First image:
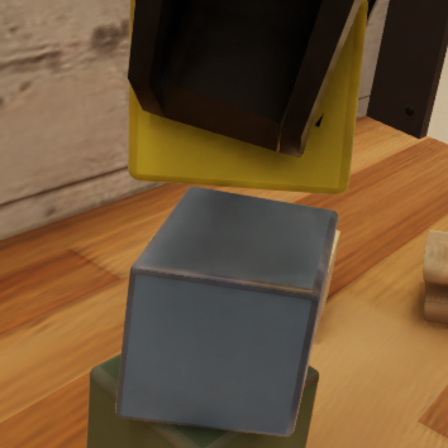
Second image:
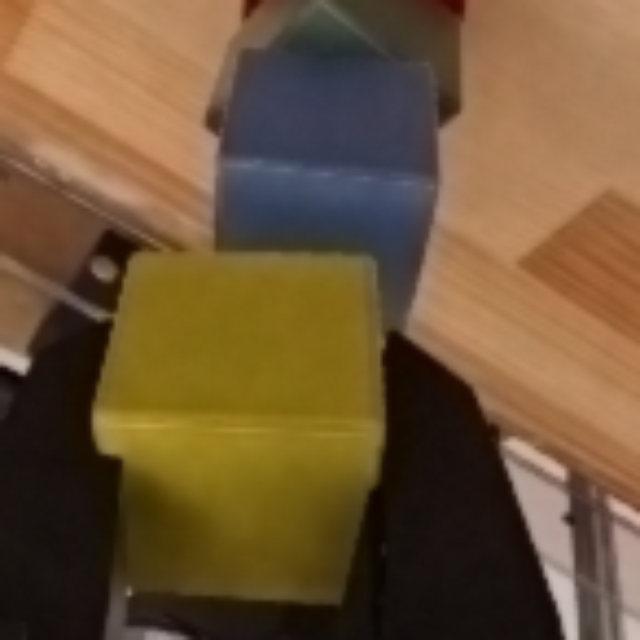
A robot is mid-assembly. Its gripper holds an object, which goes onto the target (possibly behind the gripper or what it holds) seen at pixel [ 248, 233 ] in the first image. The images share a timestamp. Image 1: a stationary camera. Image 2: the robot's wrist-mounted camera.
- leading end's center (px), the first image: (254,156)
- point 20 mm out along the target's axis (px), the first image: (263,130)
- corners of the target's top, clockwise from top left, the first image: (188,182), (340,209), (320,295), (127,266)
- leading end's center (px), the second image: (253,342)
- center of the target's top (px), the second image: (315,256)
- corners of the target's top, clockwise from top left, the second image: (213,156), (443,181), (405,345), (209,318)
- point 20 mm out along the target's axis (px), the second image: (298,360)
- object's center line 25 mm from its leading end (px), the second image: (236,491)
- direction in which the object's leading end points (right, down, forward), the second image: [0.14, -0.67, 0.73]
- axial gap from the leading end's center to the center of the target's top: 18 mm
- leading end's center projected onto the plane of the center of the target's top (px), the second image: (272,251)
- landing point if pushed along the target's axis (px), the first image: (240,251)
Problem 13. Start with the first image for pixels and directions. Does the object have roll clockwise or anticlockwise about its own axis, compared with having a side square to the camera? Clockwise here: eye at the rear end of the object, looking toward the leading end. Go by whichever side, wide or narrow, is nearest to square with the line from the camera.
clockwise
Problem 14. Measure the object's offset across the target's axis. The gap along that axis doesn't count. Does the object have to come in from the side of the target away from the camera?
No
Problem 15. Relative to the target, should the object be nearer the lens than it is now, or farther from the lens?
Farther
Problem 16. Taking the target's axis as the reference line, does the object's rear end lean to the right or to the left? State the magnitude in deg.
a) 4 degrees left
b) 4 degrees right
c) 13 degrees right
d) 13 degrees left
a
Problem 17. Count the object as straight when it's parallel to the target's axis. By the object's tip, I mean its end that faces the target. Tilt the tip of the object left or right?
Left
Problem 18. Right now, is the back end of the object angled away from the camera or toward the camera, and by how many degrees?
Away from the camera, 5 degrees
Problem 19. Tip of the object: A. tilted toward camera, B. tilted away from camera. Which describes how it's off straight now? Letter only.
A
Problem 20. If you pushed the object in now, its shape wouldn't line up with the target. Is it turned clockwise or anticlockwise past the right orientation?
It's turned anticlockwise past it.
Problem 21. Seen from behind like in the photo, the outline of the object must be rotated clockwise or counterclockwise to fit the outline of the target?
clockwise
